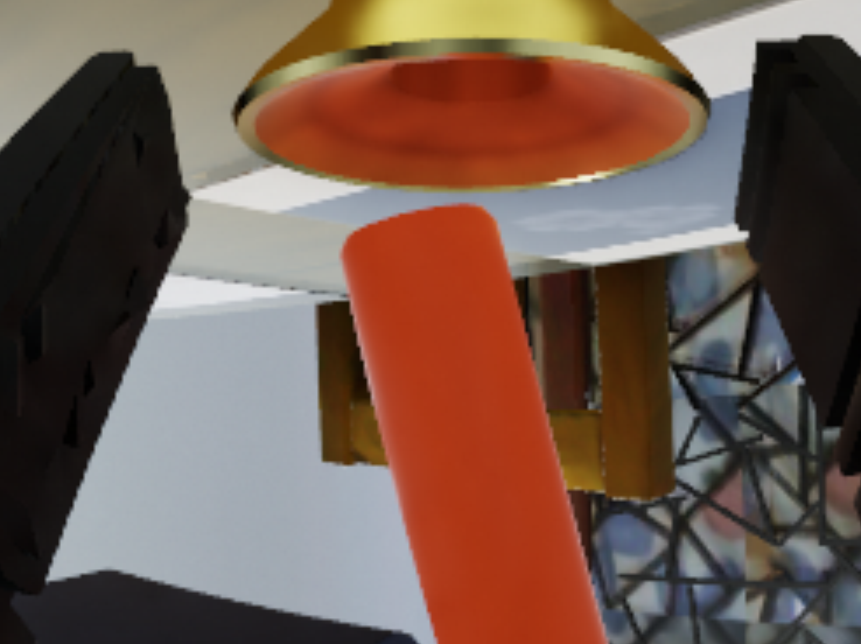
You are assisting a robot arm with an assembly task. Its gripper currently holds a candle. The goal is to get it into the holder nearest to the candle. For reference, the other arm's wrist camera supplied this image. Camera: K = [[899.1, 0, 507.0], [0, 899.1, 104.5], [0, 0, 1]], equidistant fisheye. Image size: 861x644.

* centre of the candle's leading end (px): [415, 226]
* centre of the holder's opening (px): [472, 140]
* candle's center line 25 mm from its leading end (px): [501, 566]
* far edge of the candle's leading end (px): [418, 242]
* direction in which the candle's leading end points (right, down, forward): [-0.25, -0.92, 0.31]
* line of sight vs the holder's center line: 74°
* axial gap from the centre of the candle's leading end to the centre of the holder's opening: 6.4 mm
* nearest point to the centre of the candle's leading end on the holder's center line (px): [473, 225]
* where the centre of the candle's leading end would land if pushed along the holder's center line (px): [415, 141]
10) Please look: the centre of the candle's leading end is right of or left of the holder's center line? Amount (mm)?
left, 4.2 mm
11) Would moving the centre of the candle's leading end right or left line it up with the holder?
right
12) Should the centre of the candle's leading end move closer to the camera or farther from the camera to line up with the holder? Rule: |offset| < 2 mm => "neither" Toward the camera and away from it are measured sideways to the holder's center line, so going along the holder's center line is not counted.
neither
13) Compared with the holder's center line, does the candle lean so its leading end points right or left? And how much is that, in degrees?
left, 13°
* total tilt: 13°
